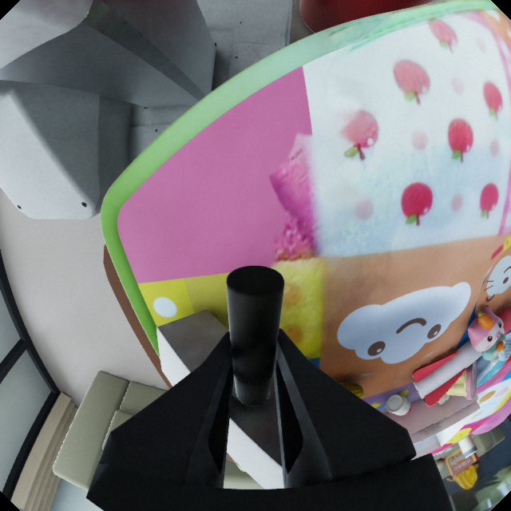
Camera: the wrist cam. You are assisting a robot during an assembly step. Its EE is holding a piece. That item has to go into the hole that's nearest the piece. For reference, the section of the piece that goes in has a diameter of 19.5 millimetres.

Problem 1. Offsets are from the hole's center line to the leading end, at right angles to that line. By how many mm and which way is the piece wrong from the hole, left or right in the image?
2.0 mm right

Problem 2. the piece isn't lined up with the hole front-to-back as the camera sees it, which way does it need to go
back, away from the camera

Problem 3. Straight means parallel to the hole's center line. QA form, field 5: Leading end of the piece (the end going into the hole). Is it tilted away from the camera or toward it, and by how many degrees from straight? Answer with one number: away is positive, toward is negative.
2.3°

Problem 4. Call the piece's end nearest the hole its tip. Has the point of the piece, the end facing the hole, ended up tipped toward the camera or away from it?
Away from it

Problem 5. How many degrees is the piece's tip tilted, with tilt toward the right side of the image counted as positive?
8.7°
